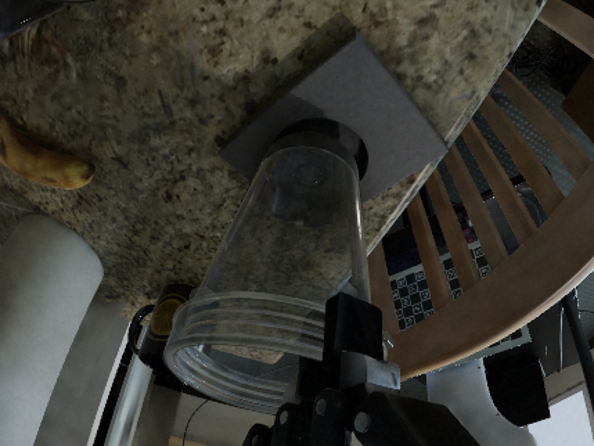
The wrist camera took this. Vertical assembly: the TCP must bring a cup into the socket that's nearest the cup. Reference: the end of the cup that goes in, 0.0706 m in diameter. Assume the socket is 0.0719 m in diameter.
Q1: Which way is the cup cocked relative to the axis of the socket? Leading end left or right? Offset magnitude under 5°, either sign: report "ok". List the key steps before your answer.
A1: Leading end at [310, 170]
50 mm back along its center line: [301, 219]
If it were straight, that would be at [304, 219]
The difference has a component of 2.8 px left
At about 1.61 px/mm, that's 2.8 / 1.61 = 1.7 mm
Its rear end leans asin(1.7 / 50) = 2° that way, so its leading end points right
Answer: ok

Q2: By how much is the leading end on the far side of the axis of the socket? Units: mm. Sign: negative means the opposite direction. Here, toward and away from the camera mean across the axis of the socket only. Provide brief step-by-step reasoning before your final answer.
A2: Leading end at [310, 170], socket at [319, 161]
Gap along the axis ≈ 6.5 mm
Pushed straight in, it lands at [311, 165]
Its miss has a component of 5.1 px away from the camera
Scale that way ≈ 1.1 px/mm
Offset = 5.1 / 1.1 = 4.6 mm
Answer: 4.6

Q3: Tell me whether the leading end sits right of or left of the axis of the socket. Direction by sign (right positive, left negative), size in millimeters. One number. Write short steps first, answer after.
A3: Leading end at [310, 170], socket at [319, 161]
Gap along the axis ≈ 6.5 mm
Pushed straight in, it lands at [311, 165]
Its miss has a component of 7.5 px left
Scale that way ≈ 1.36 px/mm
Offset = 7.5 / 1.36 = 5.5 mm
Answer: -5.5
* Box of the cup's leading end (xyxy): [265, 130, 357, 204]
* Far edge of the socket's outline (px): [314, 197]
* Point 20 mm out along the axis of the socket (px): [317, 177]
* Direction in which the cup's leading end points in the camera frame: [0.11, -0.65, 0.75]
